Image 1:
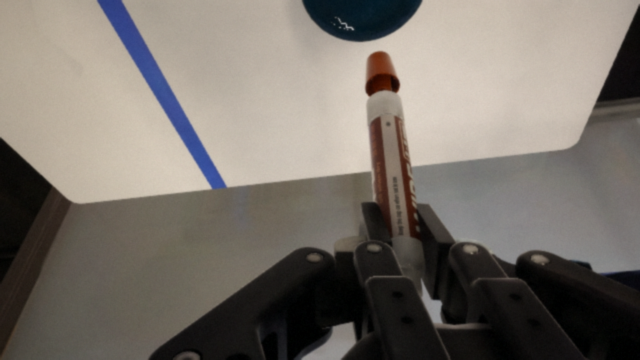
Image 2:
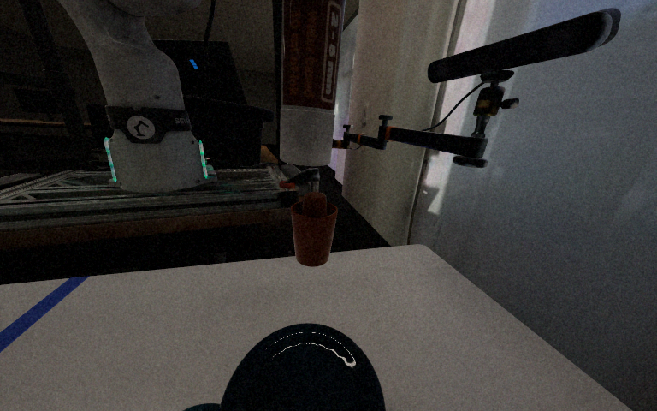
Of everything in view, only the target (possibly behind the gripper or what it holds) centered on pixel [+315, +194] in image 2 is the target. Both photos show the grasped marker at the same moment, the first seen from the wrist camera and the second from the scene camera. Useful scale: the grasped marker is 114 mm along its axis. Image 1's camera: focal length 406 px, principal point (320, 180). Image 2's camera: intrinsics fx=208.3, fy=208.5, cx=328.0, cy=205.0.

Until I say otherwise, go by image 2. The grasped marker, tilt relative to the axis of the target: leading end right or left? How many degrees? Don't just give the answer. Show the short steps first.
Leading end at (305, 160)
30 mm back along its center line: (310, 62)
If it were straight, that would be at (307, 62)
The difference has a component of 3.1 px right
At about 3.31 px/mm, that's 3.1 / 3.31 = 0.9 mm
Its rear end leans asin(0.9 / 30) = 2° that way, so its leading end points left
=> 2 degrees left
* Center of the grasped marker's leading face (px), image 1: (383, 104)
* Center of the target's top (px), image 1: (383, 93)
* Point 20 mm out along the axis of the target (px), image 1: (387, 119)
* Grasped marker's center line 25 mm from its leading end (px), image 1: (387, 140)
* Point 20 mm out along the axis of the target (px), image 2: (317, 141)
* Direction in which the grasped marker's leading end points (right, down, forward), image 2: [-0.10, 0.92, 0.37]
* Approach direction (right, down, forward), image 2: [-0.06, 0.93, 0.36]
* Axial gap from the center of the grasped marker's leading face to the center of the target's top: 13.1 mm
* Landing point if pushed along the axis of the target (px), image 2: (304, 195)
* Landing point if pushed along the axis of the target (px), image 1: (381, 87)

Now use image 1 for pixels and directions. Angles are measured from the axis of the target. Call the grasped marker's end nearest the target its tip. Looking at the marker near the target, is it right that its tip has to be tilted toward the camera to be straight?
No

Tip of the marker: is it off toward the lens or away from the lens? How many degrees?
Toward the lens, 2°

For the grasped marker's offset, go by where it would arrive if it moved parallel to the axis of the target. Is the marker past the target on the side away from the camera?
No

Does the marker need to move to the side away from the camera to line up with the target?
Yes

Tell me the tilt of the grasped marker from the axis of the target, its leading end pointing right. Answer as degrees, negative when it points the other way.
1
